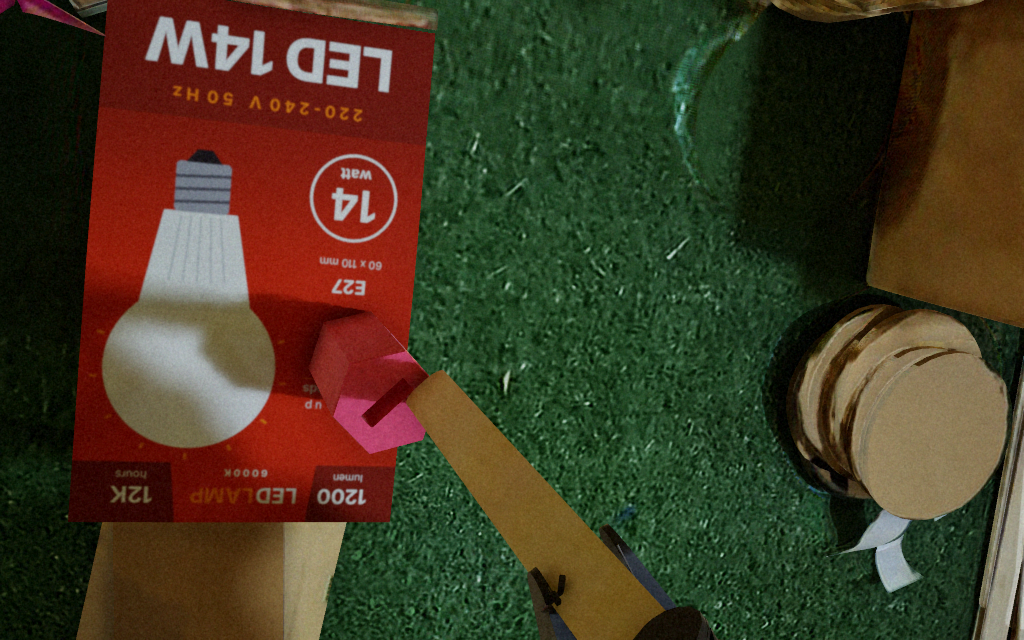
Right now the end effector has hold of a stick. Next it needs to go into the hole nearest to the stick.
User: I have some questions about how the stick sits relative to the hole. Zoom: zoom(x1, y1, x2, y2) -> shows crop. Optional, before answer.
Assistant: zoom(330, 270, 530, 470)
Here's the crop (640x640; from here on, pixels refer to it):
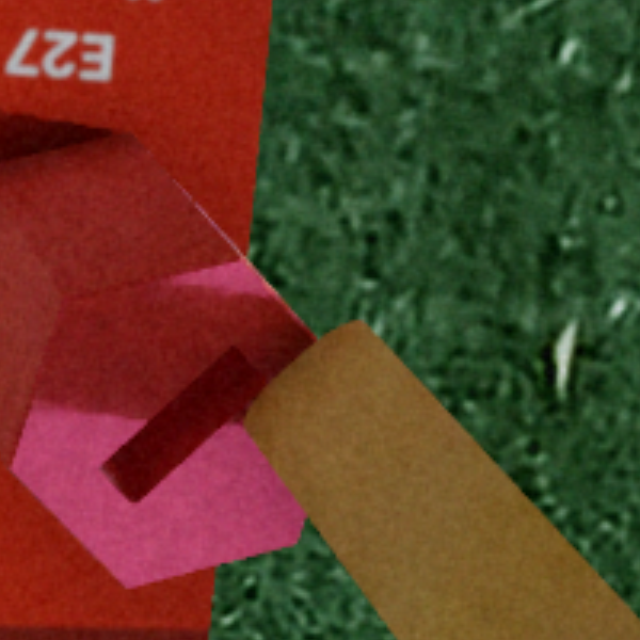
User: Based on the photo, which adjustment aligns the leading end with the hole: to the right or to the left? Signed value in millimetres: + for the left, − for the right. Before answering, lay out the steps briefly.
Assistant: Leading end at (303, 372), hole at (183, 425)
Gap along the axis ≈ 0.7 mm
Pushed straight in, it lands at (300, 369)
Its miss has a component of 118.5 px to the right
Scale that way ≈ 15.59 px/mm
Offset = 118.5 / 15.59 = 7.6 mm
Answer: 7.6
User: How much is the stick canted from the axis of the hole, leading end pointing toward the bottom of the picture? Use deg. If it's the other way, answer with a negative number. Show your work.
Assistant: Leading end at (303, 372)
30 mm back along its center line: (427, 523)
If it were straight, that would be at (422, 513)
The difference has a component of 10.9 px toward the bottom of the picture
At about 17.28 px/mm, that's 10.9 / 17.28 = 0.6 mm
Its back end leans asin(0.6 / 30) = 1° that way, so its leading end points toward the top of the picture
Answer: -1
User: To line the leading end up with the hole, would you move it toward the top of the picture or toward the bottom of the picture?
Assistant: down
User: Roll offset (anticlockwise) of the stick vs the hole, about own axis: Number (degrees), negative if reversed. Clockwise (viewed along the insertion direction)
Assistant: -1
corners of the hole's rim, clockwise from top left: (96, 468), (233, 344), (269, 382), (133, 506)
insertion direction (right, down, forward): [-0.29, -0.20, 0.93]
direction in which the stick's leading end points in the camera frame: [-0.30, -0.22, 0.93]
